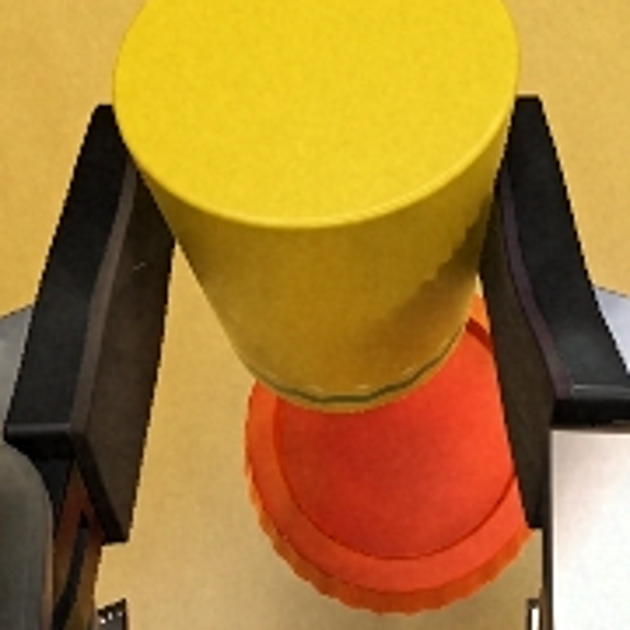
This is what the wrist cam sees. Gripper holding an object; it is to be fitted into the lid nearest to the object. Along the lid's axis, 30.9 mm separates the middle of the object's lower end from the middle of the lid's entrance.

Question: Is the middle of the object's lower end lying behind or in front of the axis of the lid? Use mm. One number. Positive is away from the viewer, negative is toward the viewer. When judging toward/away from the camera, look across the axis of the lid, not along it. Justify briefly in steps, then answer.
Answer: Bottom at [348, 285], lid at [399, 412]
Gap along the axis ≈ 30.9 mm
Pushed straight in, it lands at [356, 381]
Its miss has a component of 34.8 px away from the viewer
Scale that way ≈ 6.45 px/mm
Offset = 34.8 / 6.45 = 5.4 mm
So: 5.4
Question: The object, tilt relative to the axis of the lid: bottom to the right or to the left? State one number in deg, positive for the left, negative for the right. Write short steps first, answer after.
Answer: Bottom at [348, 285]
30 mm back along its center line: [331, 156]
If it were straight, that would be at [337, 156]
The difference has a component of 5.7 px to the left
At about 8.56 px/mm, that's 5.7 / 8.56 = 0.7 mm
Its top leans asin(0.7 / 30) = 1° that way, so its bottom points to the right
So: -1
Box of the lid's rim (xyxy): [275, 295, 523, 556]
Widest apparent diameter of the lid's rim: 261 px
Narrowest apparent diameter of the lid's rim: 247 px
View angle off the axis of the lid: 21°
